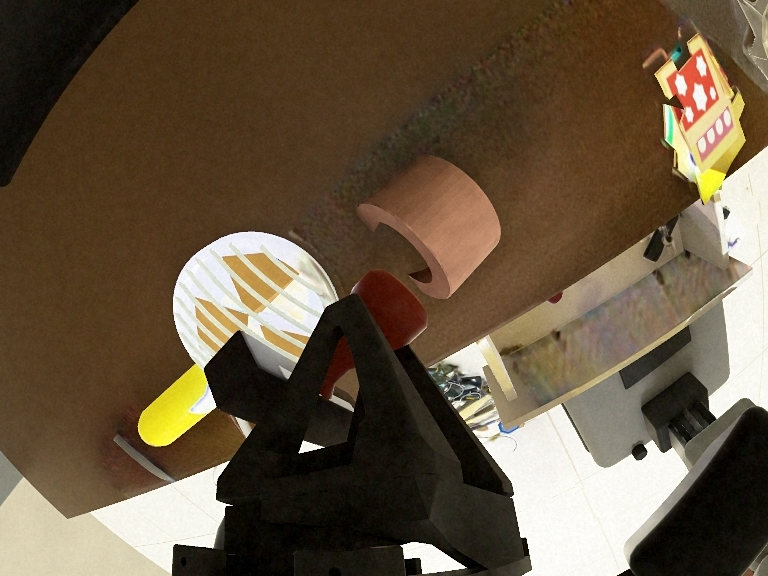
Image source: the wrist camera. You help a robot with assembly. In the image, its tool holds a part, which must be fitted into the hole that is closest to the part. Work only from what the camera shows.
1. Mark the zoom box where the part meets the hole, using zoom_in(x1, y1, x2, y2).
zoom_in(210, 200, 470, 460)
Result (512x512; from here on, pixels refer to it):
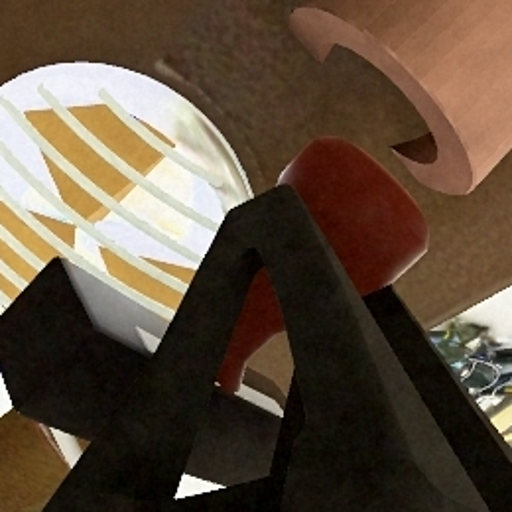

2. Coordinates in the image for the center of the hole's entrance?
[376, 105]

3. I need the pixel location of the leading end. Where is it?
[387, 177]

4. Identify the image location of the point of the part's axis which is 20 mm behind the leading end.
[316, 248]

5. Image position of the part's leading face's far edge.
[381, 179]

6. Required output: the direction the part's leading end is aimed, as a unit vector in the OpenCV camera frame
[0.70, -0.71, 0.06]

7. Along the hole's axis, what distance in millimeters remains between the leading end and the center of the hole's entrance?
11.4 mm

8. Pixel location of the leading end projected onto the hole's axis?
[339, 141]

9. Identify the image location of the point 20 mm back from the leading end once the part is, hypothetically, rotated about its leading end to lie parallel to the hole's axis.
[317, 248]

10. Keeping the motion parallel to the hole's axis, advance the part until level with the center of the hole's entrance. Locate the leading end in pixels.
[425, 138]

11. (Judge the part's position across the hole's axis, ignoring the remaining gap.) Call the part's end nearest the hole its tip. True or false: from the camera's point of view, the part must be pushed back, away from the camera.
True

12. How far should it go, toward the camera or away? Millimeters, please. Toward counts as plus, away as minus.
-7.1 mm

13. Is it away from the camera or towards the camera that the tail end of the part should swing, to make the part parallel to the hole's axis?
towards

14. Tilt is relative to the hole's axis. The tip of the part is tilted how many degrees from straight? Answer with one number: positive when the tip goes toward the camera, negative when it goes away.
+9°

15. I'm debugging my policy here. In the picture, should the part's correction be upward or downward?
Upward
